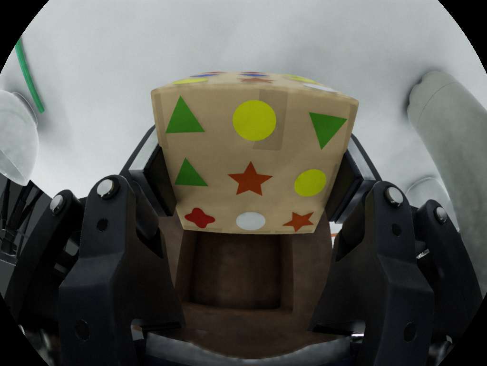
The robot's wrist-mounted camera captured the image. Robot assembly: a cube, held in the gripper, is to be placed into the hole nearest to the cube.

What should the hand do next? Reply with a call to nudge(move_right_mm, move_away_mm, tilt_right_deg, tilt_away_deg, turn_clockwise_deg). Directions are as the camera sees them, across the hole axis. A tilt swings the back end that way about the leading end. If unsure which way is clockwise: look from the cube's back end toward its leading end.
nudge(-5.5, -30.1, 0, -20, 1)
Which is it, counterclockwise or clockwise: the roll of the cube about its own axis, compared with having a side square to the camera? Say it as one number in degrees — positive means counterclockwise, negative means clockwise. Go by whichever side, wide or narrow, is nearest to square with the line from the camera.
2
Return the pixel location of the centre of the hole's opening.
x=235, y=258
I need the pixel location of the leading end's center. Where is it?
x=248, y=192
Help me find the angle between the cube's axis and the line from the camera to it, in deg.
49
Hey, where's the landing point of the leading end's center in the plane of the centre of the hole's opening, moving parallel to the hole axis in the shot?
x=247, y=206
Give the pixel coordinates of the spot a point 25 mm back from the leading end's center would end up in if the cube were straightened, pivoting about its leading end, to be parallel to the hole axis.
x=251, y=160
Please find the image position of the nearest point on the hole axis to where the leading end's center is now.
x=234, y=252
